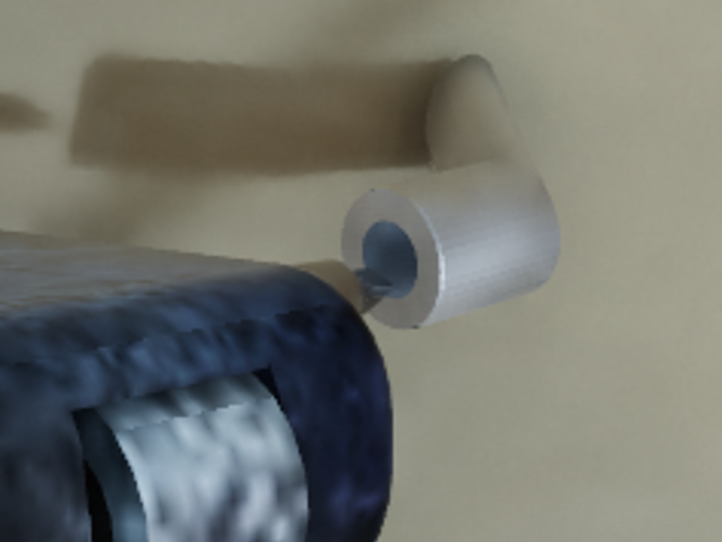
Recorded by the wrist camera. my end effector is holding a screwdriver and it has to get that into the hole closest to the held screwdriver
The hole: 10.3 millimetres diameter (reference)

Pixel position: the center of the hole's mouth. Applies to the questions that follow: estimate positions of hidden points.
(389,259)
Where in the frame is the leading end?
(391,287)
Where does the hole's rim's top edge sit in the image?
(378,221)
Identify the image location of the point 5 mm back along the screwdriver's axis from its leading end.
(366,291)
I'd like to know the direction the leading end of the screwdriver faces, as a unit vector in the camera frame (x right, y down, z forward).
[0.67, -0.03, 0.74]
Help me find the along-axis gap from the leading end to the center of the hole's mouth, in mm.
2
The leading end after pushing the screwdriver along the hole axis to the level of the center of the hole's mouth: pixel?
(403,283)
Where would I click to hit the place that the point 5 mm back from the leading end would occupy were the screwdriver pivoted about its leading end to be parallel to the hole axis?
(362,295)
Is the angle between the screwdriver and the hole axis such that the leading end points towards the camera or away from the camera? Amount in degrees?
9° away
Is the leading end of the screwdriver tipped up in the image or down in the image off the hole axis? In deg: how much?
4° down
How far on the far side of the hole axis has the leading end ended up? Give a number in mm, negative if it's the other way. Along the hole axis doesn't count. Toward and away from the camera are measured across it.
-1
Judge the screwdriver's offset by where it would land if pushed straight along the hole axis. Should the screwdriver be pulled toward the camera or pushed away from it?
pushed
